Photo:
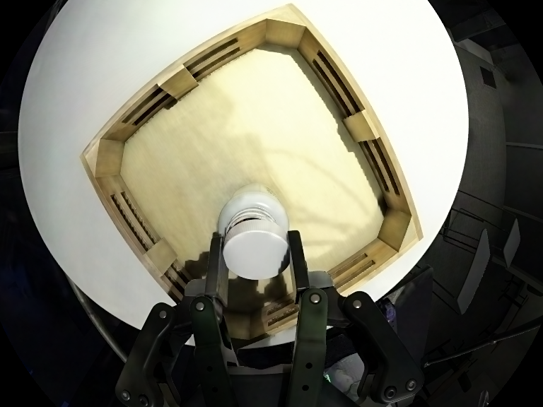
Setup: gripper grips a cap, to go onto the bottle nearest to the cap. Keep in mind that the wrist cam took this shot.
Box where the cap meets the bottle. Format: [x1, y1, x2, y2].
[190, 190, 310, 310]
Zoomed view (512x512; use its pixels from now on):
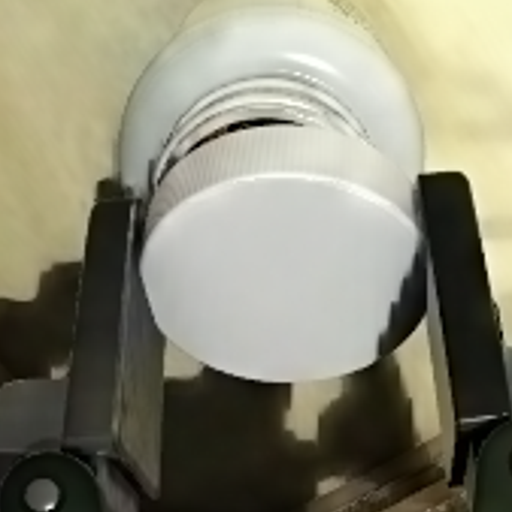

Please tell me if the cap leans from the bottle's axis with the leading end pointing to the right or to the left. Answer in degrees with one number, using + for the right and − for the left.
-1

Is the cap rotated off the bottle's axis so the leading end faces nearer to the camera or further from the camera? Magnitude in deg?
Nearer, 18 degrees

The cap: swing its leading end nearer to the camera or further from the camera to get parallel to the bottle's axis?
Further

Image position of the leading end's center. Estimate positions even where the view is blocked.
[286, 239]

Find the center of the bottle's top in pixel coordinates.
[266, 217]

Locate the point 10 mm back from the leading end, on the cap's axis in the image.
[286, 287]

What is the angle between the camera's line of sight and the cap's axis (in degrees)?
42 degrees

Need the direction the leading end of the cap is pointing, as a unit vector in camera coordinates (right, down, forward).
[-0.05, -0.50, 0.87]

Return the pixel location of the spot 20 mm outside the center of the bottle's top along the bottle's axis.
[262, 274]

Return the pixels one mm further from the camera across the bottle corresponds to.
6.0

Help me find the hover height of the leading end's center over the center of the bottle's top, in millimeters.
8 mm

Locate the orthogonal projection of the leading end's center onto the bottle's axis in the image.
[265, 238]

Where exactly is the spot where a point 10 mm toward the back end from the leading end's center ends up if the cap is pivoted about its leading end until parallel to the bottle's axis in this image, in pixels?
[286, 268]

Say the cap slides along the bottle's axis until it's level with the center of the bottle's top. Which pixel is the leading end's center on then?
[287, 218]
